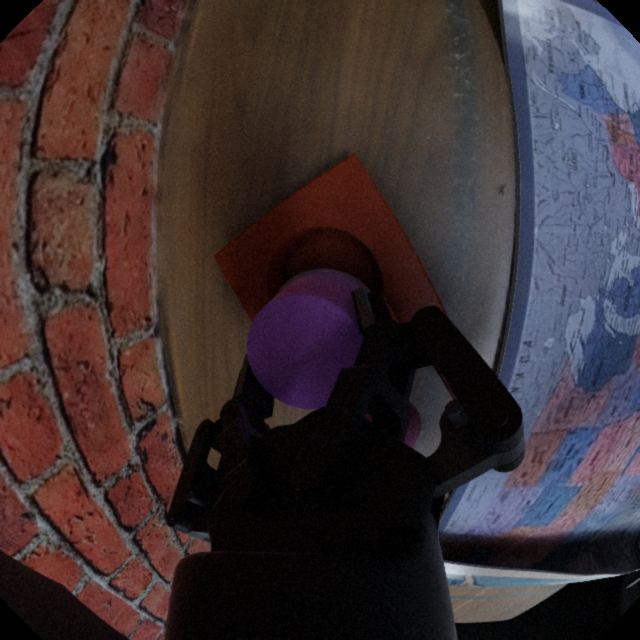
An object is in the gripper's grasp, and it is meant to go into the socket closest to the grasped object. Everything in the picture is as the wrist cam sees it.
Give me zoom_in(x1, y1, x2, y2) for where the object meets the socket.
zoom_in(120, 150, 420, 450)
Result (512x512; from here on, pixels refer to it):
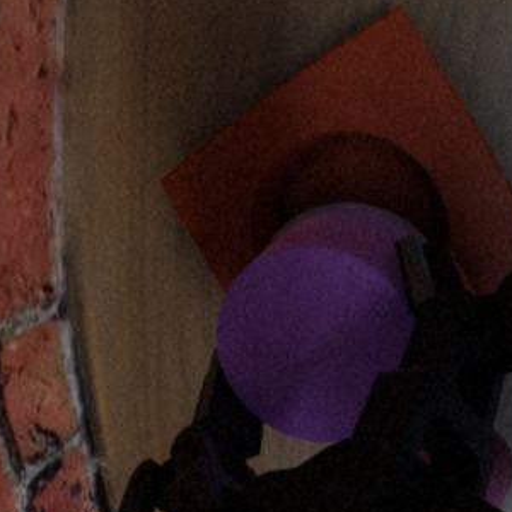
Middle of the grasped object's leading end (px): x=349, y=302
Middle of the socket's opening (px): x=344, y=235
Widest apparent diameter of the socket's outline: 206 px
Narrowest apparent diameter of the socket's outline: 193 px
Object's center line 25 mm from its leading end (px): x=334, y=322
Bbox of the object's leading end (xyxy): [256, 202, 450, 393]
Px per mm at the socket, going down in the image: 2.6
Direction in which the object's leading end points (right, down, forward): [0.21, -0.24, 0.95]
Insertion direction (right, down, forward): [0.29, -0.31, 0.91]
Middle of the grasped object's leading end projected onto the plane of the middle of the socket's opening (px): x=353, y=298
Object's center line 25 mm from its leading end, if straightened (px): x=329, y=327
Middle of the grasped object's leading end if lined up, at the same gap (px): x=340, y=238
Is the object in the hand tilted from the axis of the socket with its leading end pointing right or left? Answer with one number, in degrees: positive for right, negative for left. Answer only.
-4
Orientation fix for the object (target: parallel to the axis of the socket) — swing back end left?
Yes
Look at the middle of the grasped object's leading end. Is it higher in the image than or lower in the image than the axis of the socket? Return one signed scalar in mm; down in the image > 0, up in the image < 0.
+24.6
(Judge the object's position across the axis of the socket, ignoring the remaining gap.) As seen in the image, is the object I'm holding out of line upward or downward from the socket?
downward
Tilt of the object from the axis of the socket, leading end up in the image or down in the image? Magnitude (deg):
Down, 4°
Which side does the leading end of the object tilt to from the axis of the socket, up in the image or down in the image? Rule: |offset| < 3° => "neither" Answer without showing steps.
Down
